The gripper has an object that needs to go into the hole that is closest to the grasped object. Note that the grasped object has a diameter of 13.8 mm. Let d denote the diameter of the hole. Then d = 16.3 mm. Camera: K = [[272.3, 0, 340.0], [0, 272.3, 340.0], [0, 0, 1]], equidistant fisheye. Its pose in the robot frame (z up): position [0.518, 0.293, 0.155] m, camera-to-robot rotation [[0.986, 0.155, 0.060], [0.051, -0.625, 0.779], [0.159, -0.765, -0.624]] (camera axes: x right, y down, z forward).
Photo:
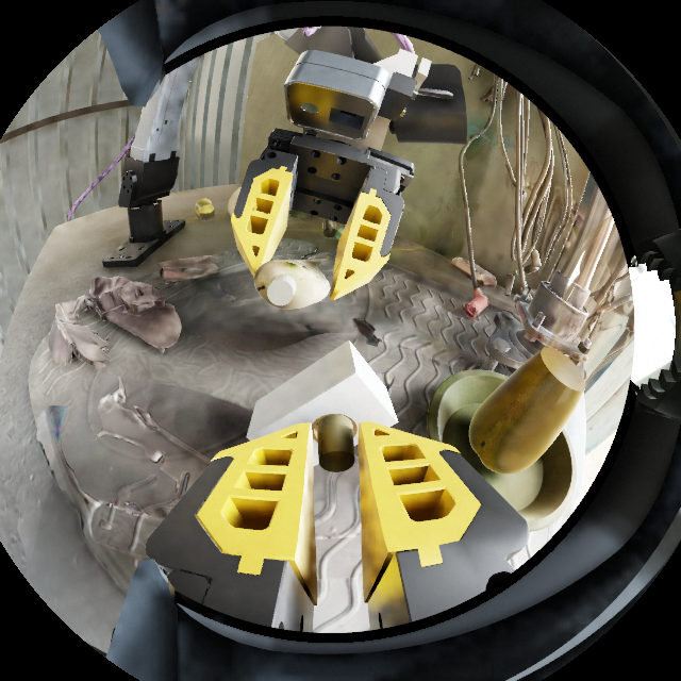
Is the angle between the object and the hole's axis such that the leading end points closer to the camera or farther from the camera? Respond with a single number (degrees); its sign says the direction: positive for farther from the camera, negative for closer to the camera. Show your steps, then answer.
Leading end at (334, 426)
10 mm back along its center line: (335, 445)
If it were straight, that would be at (336, 445)
The difference has a component of 0.1 px closer to the camera
At about 1.83 px/mm, that's 0.1 / 1.83 = 0.1 mm
Its tail end leans asin(0.1 / 10) = 1° that way, so its leading end points farther from the camera
So: 1
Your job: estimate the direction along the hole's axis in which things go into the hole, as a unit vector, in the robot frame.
[-0.08, 0.97, -0.24]
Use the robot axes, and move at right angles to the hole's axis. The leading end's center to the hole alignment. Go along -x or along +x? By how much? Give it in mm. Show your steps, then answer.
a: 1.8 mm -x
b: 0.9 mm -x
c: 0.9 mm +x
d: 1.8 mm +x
Move right ≈ -0.5 mm, along [0.98, 0.13, 0.18]
Move farther from the camera ≈ 6.4 mm, along [0.21, -0.22, -0.95]
x: -0.5 × 0.98 + 6.4 × 0.21 = 0.9 mm
So: c
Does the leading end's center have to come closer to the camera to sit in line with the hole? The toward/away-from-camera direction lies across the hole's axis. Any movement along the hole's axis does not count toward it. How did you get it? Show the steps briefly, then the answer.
Leading end at (334, 426), hole at (333, 431)
Gap along the axis ≈ 4.2 mm
Pushed straight in, it lands at (334, 419)
Its miss has a component of 11.2 px closer to the camera
Scale that way ≈ 1.76 px/mm
Offset = 11.2 / 1.76 = 6.4 mm
So: No
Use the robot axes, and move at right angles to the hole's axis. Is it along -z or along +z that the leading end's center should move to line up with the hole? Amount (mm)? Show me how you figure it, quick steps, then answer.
Move right ≈ -0.5 mm, along [0.98, 0.13, 0.18]
Move farther from the camera ≈ 6.4 mm, along [0.21, -0.22, -0.95]
z: -0.5 × 0.18 + 6.4 × -0.95 = -6.2 mm
So: 6.2 mm -z
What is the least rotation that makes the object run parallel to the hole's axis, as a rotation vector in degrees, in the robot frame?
[0, 0, 1]
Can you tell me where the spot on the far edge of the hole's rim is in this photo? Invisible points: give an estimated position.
(334, 444)
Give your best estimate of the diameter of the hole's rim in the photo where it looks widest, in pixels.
39
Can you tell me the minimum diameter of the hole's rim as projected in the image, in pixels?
27
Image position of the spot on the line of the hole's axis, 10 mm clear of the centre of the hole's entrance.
(335, 448)
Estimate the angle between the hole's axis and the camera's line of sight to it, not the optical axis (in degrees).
45
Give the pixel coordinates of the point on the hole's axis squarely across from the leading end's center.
(334, 438)
